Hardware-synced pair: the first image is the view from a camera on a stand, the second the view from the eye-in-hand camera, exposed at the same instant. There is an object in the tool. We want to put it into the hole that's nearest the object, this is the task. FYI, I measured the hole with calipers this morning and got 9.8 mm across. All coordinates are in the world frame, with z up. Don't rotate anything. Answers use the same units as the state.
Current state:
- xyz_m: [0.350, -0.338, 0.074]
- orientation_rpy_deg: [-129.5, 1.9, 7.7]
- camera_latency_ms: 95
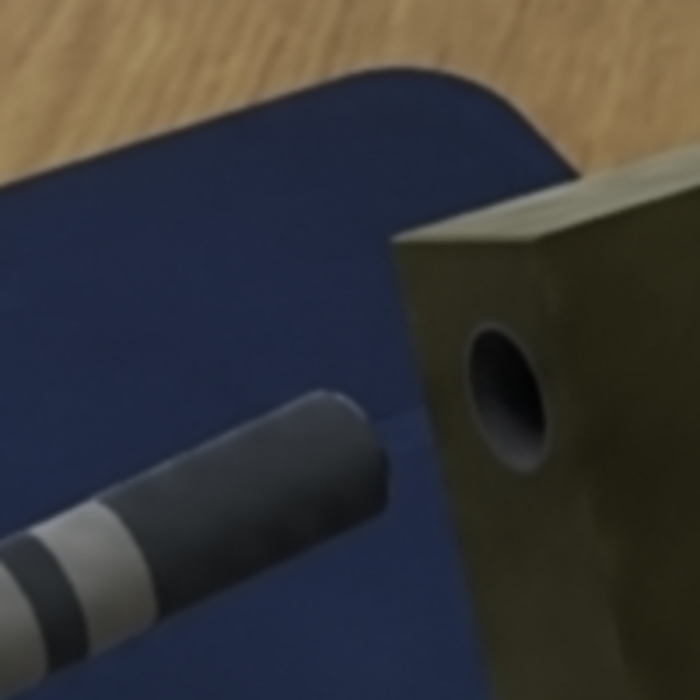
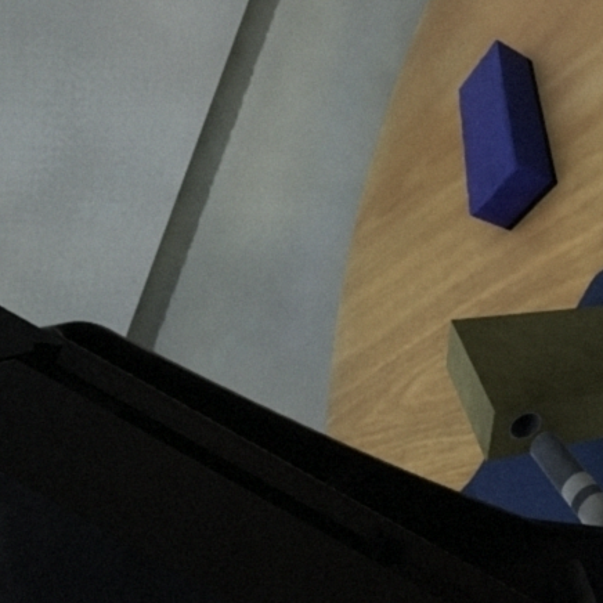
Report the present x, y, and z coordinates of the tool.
[0.350, -0.338, 0.074]
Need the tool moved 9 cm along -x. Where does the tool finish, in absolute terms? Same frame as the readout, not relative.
[0.260, -0.338, 0.074]
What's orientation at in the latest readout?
[-129.5, 1.9, 7.7]
